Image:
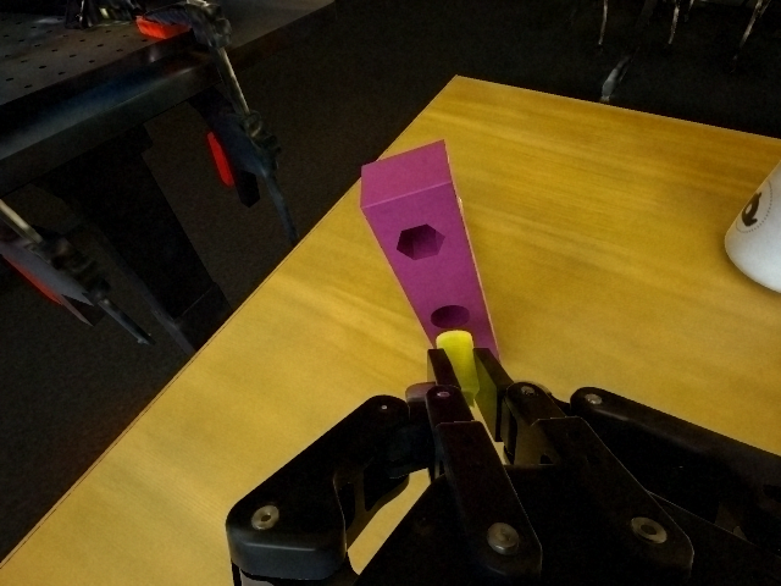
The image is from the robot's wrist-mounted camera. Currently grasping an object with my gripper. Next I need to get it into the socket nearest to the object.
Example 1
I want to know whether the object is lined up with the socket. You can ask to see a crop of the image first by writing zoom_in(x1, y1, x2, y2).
zoom_in(390, 280, 530, 420)
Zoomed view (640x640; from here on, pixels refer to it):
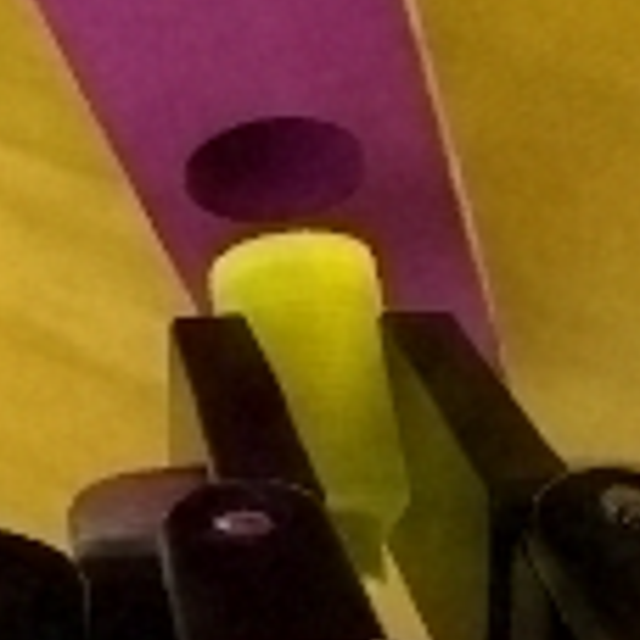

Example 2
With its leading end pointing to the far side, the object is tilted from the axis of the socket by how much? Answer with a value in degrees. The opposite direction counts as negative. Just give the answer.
-6.2

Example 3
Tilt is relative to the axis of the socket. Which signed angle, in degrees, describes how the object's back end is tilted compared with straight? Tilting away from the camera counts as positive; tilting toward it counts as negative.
+6.2°

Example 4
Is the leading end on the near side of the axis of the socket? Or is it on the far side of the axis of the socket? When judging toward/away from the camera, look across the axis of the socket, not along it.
Near side
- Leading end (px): (291,267)
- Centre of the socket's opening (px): (275,172)
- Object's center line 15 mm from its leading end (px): (310,410)
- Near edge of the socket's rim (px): (267,118)
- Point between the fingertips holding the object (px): (304,411)
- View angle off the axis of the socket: 55.6°
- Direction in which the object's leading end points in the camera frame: [-0.03, -0.84, 0.54]
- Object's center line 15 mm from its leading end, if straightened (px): (310,403)
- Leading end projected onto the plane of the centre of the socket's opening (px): (276,163)
